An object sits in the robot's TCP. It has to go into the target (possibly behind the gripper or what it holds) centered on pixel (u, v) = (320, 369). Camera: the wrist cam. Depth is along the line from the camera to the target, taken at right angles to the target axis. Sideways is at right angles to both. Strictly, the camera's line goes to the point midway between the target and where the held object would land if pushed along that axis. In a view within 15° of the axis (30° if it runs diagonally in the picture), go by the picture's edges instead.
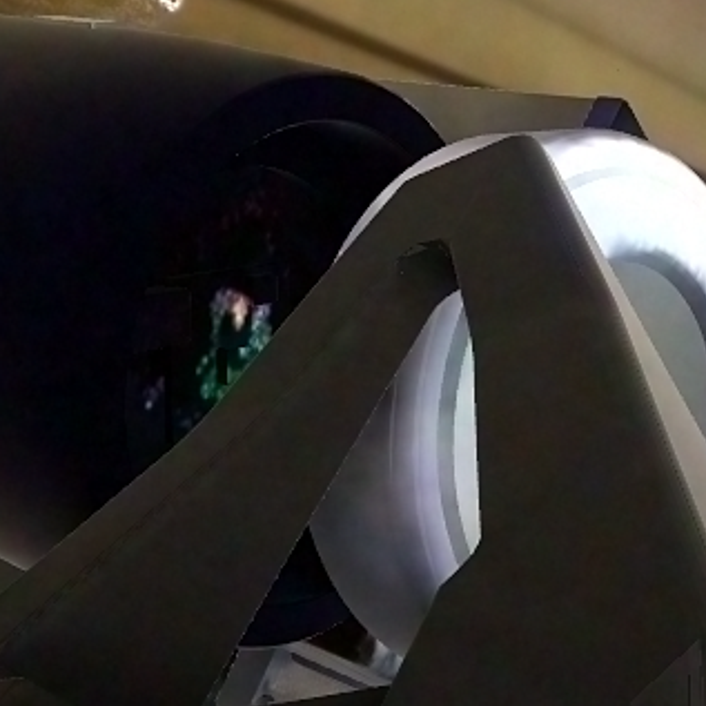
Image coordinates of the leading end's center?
[517, 410]
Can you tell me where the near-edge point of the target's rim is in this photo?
[137, 316]
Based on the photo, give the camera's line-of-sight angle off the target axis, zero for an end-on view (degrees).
49.1
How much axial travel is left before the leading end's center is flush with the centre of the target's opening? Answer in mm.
32.0 mm
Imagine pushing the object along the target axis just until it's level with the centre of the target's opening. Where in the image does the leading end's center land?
[301, 354]
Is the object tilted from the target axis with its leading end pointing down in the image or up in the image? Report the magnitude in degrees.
4.6 deg down
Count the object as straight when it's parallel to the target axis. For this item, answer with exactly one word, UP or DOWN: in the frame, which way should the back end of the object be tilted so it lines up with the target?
DOWN
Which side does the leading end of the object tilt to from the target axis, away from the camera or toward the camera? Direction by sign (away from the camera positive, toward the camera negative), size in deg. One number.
10.8
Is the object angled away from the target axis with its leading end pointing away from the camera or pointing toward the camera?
Away
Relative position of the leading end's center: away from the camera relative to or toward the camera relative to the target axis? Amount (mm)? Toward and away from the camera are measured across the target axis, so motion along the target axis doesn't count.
4.0 mm toward
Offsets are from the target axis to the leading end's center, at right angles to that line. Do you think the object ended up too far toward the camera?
Yes
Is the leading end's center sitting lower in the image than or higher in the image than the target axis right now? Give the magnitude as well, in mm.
1.2 mm higher
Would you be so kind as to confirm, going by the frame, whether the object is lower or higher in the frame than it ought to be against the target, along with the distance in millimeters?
Higher, 1.2 mm
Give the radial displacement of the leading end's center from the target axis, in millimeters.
4.2
